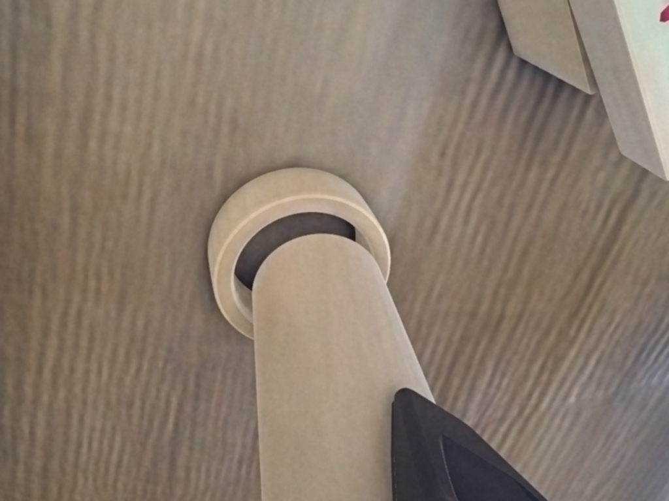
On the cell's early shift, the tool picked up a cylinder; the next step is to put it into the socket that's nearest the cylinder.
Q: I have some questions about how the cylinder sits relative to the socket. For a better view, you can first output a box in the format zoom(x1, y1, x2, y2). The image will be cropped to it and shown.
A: zoom(130, 91, 540, 501)
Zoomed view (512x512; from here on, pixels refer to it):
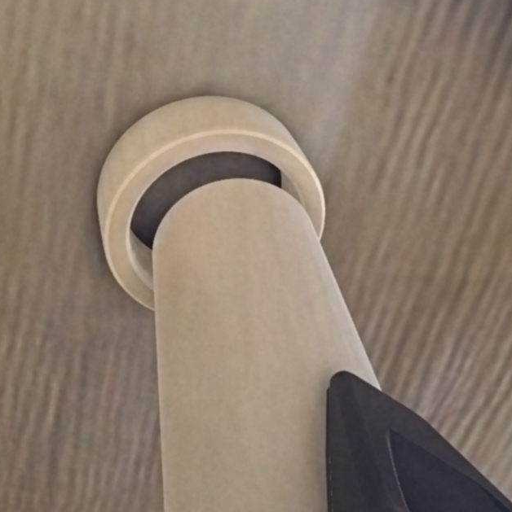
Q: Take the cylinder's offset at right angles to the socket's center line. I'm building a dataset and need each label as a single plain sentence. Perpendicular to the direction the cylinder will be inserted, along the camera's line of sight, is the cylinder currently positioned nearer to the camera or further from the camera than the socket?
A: It is positioned further from the camera.
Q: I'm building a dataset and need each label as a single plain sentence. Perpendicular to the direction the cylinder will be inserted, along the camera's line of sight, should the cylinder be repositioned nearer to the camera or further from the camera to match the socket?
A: It should be repositioned nearer to the camera.
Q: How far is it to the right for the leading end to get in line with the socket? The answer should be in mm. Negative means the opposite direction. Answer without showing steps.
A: -1
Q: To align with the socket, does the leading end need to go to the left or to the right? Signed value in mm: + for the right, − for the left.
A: -1
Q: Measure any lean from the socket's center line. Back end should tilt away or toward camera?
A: away
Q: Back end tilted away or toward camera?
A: toward
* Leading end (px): (235, 252)
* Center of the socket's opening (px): (219, 232)
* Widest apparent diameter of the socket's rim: 180 px
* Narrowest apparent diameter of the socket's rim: 148 px
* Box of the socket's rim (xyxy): [128, 152, 305, 305]
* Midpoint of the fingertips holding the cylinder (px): (306, 489)
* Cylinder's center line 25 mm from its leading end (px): (253, 334)
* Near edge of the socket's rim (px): (189, 159)
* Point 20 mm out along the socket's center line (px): (244, 298)
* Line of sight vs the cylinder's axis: 31°
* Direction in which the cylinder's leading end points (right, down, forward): [-0.14, -0.45, 0.88]
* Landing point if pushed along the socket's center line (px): (229, 239)
